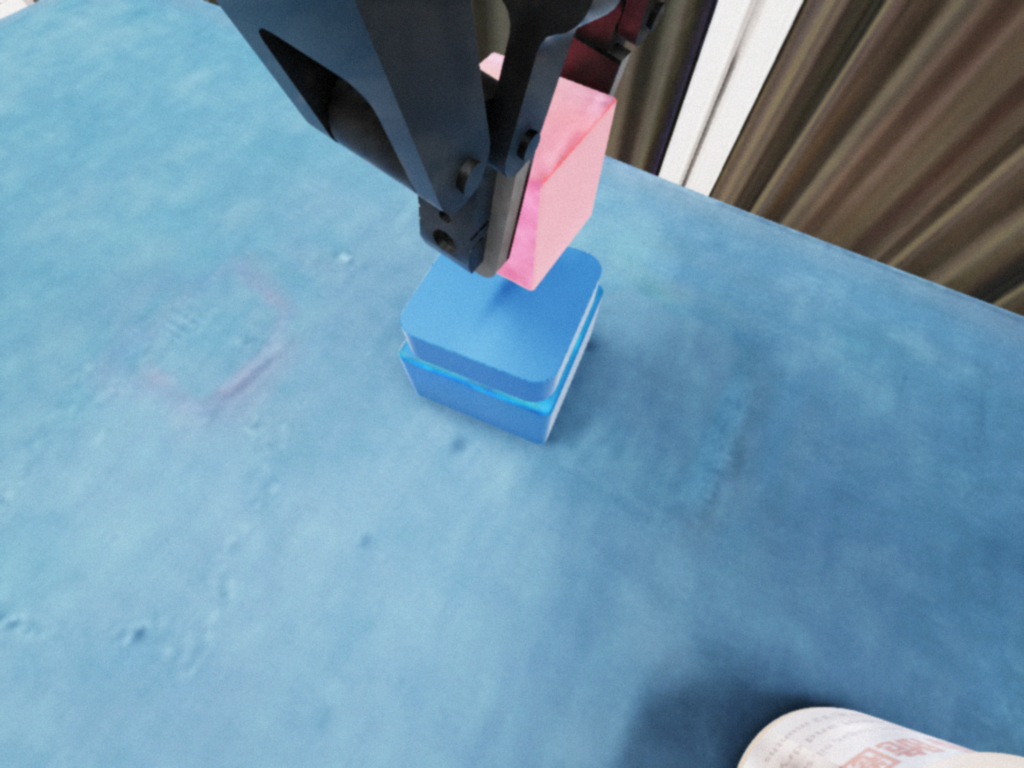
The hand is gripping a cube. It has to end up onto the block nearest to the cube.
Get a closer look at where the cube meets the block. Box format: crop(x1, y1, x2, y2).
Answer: crop(260, 100, 670, 510)
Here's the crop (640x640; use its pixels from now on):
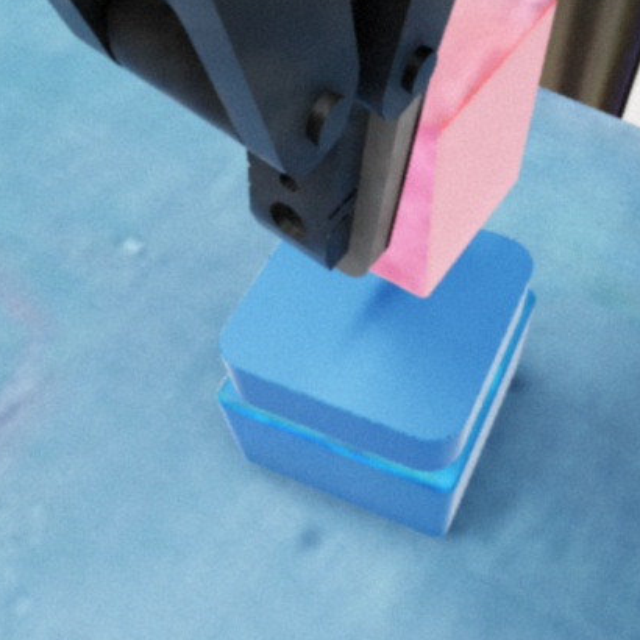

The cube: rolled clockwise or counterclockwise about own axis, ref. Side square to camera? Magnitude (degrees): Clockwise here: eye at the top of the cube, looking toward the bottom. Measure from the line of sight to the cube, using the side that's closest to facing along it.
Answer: 31° clockwise

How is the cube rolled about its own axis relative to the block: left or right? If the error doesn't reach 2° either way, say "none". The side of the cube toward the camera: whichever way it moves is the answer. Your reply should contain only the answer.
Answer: Left

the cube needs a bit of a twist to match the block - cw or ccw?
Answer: ccw

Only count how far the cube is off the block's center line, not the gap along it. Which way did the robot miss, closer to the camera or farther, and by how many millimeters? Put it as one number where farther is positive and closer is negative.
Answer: -1.2 mm

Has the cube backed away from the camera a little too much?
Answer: No

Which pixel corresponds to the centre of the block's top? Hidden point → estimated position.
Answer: (380, 298)

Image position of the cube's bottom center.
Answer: (394, 199)

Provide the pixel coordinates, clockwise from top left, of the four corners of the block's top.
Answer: (321, 174), (544, 246), (453, 453), (202, 355)

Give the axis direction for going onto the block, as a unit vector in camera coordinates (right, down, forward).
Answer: [0.00, 0.43, 0.90]

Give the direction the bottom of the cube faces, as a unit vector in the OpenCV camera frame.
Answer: [-0.02, 0.45, 0.89]

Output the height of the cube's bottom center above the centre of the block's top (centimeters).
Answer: 3.22

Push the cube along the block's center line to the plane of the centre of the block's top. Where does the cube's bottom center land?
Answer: (394, 303)
